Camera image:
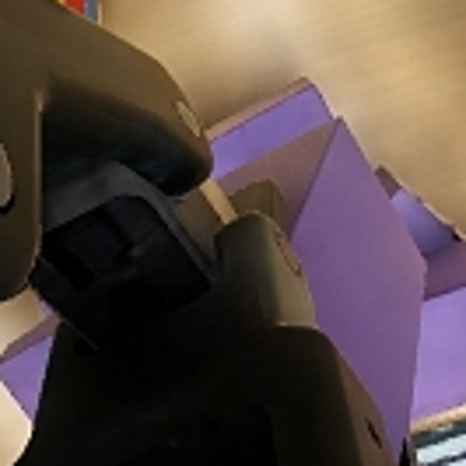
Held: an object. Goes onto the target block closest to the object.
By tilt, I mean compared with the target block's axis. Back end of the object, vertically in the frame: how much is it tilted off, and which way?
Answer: 11°, down

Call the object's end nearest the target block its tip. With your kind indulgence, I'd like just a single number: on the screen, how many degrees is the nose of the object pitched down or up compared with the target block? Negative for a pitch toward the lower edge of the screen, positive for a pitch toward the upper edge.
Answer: +11°

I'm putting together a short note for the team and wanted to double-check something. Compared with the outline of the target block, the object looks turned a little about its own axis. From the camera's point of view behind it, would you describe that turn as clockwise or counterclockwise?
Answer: Counterclockwise

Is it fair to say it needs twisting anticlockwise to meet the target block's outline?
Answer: No

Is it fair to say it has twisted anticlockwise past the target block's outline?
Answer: Yes

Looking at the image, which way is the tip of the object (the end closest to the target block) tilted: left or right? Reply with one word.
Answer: right

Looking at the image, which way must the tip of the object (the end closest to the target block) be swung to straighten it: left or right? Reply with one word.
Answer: left

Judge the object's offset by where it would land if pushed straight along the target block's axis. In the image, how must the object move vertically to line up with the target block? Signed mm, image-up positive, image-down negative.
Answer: -3 mm

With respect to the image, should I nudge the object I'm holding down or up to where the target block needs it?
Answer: down

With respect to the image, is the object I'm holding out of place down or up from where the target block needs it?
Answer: up
